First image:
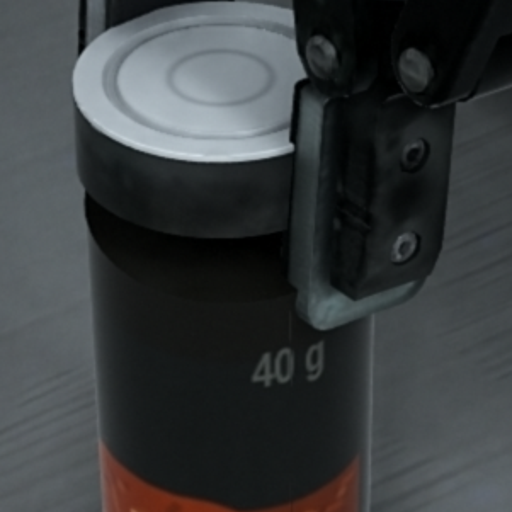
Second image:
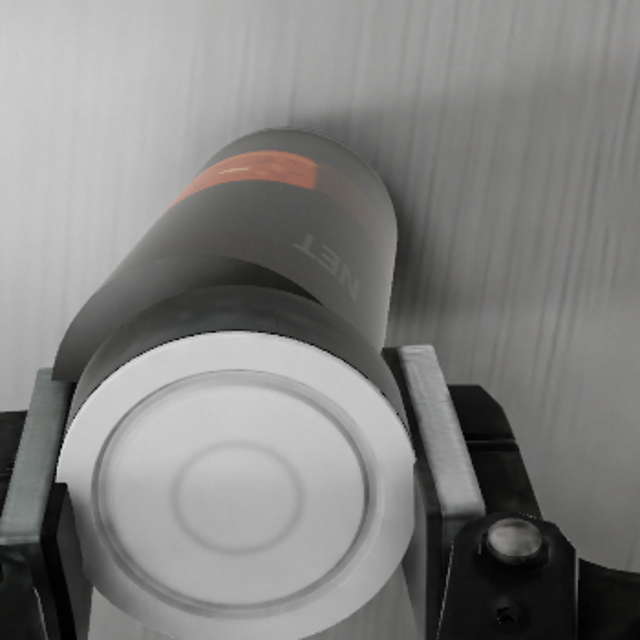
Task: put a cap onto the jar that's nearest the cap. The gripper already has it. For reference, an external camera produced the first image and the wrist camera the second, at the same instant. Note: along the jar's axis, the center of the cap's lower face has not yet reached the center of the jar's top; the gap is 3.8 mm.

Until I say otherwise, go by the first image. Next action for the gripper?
Swing the cap's rear end 10 deg closer to the camera, pivoting on its leading end. Move the cap 1 mm right and 4 mm closer to the camera. Then guide it straight on.
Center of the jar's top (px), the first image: (230, 197)
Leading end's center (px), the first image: (222, 156)
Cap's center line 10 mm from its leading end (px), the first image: (221, 94)
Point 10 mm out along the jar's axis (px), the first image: (229, 144)
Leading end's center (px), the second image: (237, 440)
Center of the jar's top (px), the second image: (208, 413)
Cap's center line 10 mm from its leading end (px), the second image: (237, 486)
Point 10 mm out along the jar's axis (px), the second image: (194, 447)
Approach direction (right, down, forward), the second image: [0.16, -0.27, 0.95]
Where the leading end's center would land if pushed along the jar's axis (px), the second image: (241, 428)
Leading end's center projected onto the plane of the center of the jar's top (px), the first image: (222, 176)
